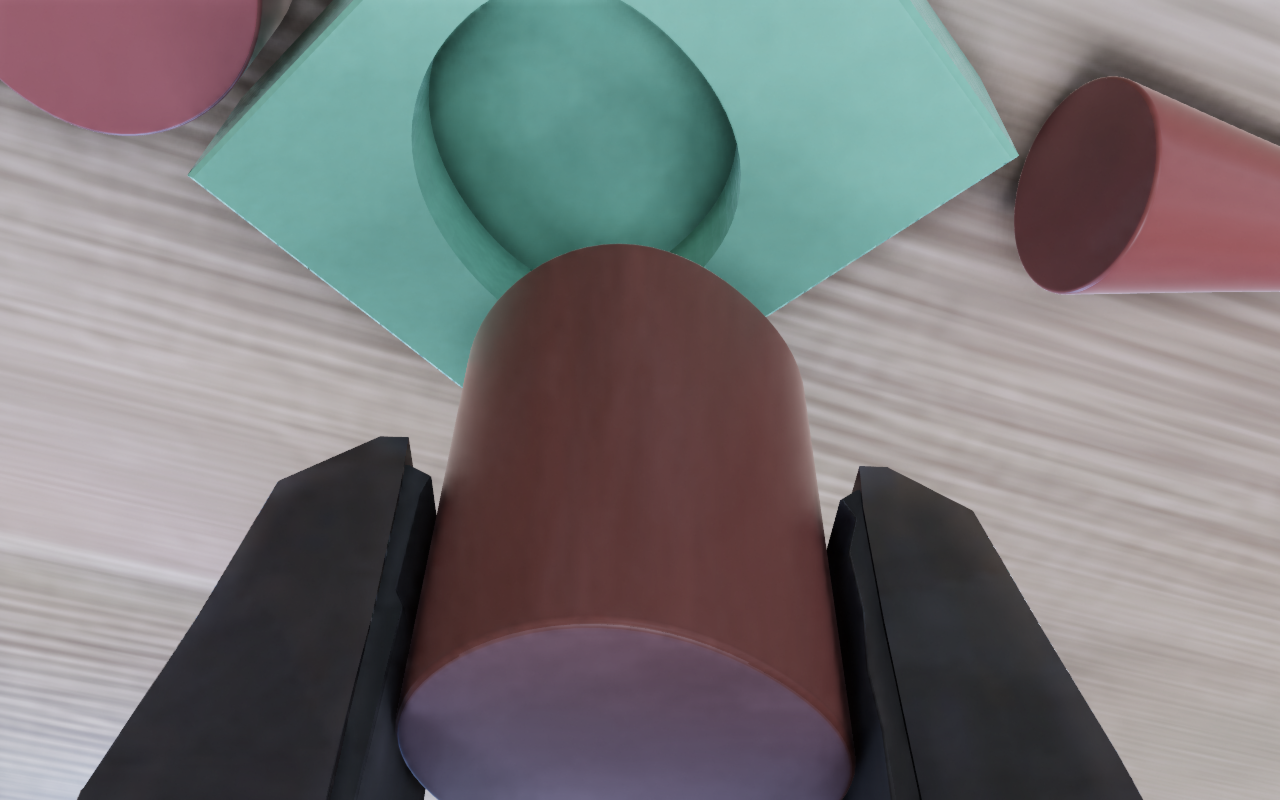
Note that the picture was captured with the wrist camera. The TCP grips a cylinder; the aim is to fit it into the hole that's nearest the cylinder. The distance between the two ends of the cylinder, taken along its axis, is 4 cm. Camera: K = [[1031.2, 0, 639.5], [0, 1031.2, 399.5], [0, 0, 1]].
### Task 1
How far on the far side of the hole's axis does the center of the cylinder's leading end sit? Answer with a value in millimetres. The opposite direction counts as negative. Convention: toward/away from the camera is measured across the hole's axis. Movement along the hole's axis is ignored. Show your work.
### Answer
Leading end at (631,398), hole at (571,177)
Gap along the axis ≈ 20.6 mm
Pushed straight in, it lands at (638,282)
Its miss has a component of 97.4 px further from the camera
Scale that way ≈ 7.53 px/mm
Offset = 97.4 / 7.53 = 12.9 mm
So: 12.9

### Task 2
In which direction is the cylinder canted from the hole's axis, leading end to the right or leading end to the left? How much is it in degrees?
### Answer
0 degrees

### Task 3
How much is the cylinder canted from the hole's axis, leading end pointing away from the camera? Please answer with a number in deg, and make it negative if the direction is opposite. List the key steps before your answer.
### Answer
If it were straight, the cylinder would be seen about 42° from end-on
It's seen about 45° from end-on
Its tail end leans 45 - 42 = 3° further from the camera, so its leading end points nearer to the camera
So: -3

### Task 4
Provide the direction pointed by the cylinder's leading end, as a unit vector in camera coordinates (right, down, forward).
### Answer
[0.04, -0.71, 0.70]

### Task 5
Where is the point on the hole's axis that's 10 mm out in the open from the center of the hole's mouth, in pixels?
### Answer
(564,226)

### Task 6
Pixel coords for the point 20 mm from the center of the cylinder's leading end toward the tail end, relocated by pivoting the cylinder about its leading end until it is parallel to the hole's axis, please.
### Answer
(624,549)
